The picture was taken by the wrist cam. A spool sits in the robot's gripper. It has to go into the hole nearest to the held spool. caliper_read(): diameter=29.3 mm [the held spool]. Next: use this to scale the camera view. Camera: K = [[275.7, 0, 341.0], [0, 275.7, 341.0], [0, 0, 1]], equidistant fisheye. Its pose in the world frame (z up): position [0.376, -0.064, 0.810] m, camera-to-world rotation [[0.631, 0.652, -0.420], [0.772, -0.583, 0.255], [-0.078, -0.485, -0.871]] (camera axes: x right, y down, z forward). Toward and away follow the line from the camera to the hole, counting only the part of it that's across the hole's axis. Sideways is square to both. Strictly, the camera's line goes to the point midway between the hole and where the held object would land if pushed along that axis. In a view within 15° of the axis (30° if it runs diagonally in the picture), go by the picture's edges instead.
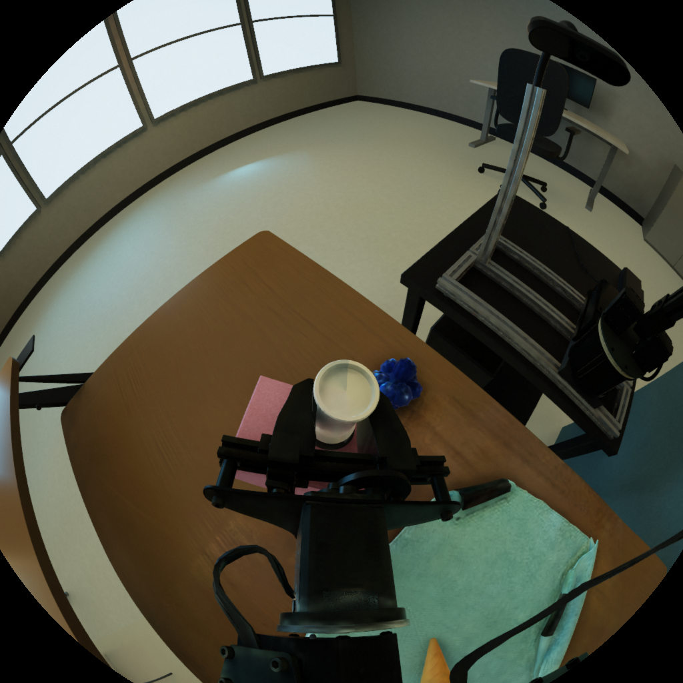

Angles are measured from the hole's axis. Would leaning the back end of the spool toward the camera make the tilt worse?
Yes

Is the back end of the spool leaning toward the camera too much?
Yes

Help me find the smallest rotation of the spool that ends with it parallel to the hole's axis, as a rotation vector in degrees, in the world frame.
[-13, -6, 3]

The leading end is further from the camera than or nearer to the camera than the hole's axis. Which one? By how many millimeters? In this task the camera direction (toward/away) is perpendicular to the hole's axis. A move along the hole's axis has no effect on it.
0.5 mm further

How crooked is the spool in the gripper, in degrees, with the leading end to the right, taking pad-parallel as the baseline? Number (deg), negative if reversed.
0

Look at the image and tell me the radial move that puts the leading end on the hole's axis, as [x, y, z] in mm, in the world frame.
[0.0, -0.5, 0.3]

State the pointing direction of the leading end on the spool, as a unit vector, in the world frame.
[-0.12, -0.23, -0.97]
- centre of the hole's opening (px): [328, 424]
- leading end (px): [331, 419]
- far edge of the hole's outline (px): [337, 406]
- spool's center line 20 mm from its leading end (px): [336, 409]
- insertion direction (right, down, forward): [-0.28, 0.69, 0.66]
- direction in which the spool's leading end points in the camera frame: [-0.18, 0.52, 0.84]
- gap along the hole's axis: 5.6 mm
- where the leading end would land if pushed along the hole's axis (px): [328, 424]
